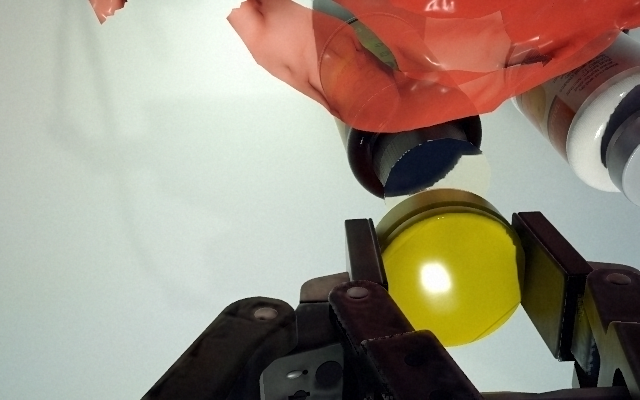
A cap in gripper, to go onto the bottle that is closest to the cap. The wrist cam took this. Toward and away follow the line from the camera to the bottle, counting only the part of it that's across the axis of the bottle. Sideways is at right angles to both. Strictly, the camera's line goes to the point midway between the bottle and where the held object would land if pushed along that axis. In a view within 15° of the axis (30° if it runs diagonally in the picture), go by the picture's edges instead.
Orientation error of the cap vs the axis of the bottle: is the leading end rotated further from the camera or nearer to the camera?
further
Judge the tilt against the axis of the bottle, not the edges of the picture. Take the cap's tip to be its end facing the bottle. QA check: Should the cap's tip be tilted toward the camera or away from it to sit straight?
The tip should be tilted 13° toward the camera.
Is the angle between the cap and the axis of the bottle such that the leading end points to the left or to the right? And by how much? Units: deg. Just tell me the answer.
0 degrees
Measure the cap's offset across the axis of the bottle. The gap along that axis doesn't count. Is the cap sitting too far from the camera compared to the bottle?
No
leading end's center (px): (439, 255)
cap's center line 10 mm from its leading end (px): (446, 273)
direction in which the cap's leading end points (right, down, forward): [-0.03, -0.38, 0.92]
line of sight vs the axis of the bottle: 38 degrees
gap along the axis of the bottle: 3.8 cm
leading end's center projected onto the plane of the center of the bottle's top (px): (403, 180)
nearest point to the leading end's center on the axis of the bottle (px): (478, 261)
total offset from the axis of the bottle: 1.2 cm
